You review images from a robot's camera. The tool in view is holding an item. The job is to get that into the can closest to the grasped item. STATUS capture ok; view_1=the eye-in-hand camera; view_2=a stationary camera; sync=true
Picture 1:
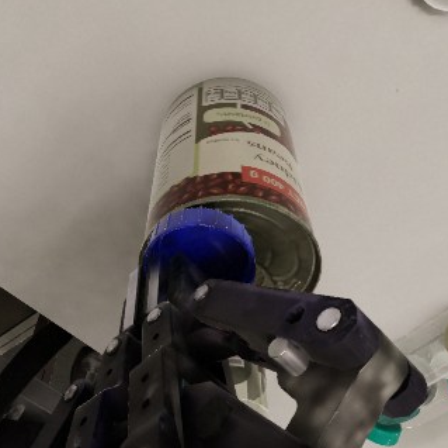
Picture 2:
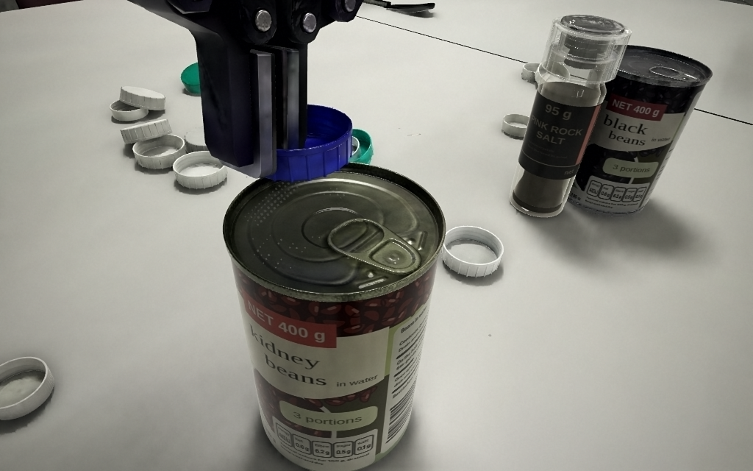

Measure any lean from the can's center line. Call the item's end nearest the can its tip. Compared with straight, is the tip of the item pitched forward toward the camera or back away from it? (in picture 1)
The tip is pitched back away from the camera.
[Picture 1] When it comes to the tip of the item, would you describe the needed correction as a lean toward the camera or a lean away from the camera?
Toward
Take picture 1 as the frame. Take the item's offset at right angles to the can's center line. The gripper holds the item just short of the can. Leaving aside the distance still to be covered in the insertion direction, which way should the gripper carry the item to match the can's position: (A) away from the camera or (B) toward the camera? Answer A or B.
A
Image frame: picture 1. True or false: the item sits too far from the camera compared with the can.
False
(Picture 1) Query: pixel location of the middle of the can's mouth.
(228, 272)
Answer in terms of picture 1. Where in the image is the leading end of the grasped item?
(200, 249)
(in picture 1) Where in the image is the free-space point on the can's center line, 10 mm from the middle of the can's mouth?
(229, 290)
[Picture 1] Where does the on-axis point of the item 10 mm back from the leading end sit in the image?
(199, 266)
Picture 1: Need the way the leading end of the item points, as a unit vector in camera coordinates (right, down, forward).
[0.10, -0.60, 0.79]
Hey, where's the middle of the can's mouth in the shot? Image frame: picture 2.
(336, 215)
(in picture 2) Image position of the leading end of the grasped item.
(297, 156)
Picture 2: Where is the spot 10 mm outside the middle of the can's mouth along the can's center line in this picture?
(336, 191)
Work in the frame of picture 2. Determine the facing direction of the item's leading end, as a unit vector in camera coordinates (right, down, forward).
[-0.01, 0.81, 0.59]
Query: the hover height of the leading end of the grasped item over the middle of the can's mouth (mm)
11.1
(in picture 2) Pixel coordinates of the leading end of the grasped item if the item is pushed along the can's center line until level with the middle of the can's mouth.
(299, 182)
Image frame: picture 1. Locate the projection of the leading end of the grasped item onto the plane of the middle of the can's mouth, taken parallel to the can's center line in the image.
(201, 230)
